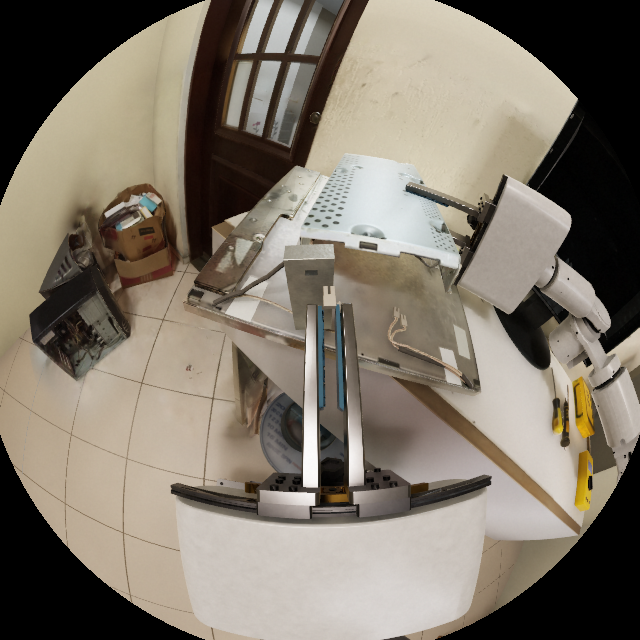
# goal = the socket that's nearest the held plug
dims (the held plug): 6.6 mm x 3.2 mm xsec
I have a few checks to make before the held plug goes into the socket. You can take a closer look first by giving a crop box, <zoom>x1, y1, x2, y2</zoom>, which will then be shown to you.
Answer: <zoom>280, 240, 380, 340</zoom>
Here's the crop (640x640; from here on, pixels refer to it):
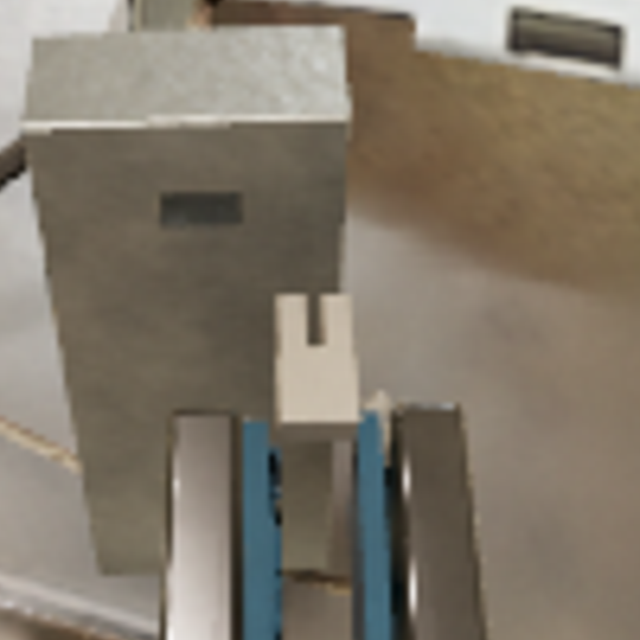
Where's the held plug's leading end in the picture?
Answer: (313, 303)
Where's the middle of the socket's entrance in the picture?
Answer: (198, 210)
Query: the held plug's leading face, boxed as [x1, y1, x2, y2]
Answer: [277, 291, 349, 316]
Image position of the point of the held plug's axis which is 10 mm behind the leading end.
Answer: (318, 400)
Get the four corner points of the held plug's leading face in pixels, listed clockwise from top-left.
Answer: (277, 293), (349, 291), (348, 314), (277, 316)
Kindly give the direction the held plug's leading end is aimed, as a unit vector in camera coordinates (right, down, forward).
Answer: [-0.02, -0.87, 0.49]
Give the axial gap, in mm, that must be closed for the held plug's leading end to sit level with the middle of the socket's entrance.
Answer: 10 mm
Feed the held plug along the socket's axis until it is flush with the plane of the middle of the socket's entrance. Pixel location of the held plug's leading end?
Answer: (308, 220)
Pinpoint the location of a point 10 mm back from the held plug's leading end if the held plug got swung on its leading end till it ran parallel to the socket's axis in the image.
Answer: (319, 393)
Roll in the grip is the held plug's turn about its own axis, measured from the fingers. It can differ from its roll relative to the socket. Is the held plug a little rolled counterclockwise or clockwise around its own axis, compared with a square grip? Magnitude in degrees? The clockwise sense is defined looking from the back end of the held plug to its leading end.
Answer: Unclear from this view: probably between 10.0 deg clockwise and 19.0 deg counterclockwise. A closer look or another angle would help.
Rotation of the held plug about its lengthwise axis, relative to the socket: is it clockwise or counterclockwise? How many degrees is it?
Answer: Can't tell exactly from this view: probably between 14.0 deg clockwise and 15.0 deg counterclockwise. A closer look or another angle would help.
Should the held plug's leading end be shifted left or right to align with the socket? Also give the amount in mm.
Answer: left, 10 mm
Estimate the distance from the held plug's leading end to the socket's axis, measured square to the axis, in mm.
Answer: 10 mm
